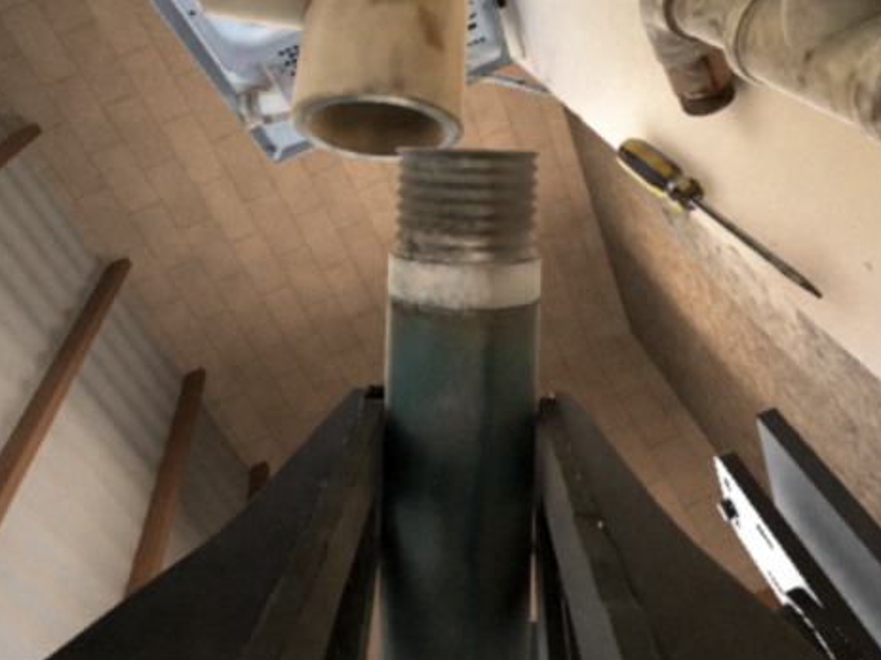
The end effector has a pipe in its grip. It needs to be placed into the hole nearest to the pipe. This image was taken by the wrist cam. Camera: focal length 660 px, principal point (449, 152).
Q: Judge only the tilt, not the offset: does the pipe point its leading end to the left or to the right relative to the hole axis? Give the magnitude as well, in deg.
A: left, 2 degrees
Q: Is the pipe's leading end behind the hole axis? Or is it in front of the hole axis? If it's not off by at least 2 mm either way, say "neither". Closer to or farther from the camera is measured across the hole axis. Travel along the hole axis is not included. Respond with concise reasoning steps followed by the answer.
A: Leading end at (468, 149), hole at (377, 131)
Gap along the axis ≈ 6.4 mm
Pushed straight in, it lands at (469, 107)
Its miss has a component of 30.0 px toward the viewer
Scale that way ≈ 2.69 px/mm
Offset = 30.0 / 2.69 = 11.2 mm
Final answer: in front
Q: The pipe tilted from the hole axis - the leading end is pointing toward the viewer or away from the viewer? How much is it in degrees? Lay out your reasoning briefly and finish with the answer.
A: If it were straight, the pipe would be seen about 68° from end-on
It's seen about 89° from end-on
Its rear end leans 89 - 68 = 21° away from the viewer, so its leading end points toward the viewer
Final answer: toward, 21 degrees
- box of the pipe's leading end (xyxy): [396, 147, 540, 151]
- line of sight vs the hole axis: 67 degrees
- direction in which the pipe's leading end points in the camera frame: [0.03, -1.00, 0.01]
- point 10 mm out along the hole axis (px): (371, 191)
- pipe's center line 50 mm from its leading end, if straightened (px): (452, 562)
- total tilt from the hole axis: 21 degrees
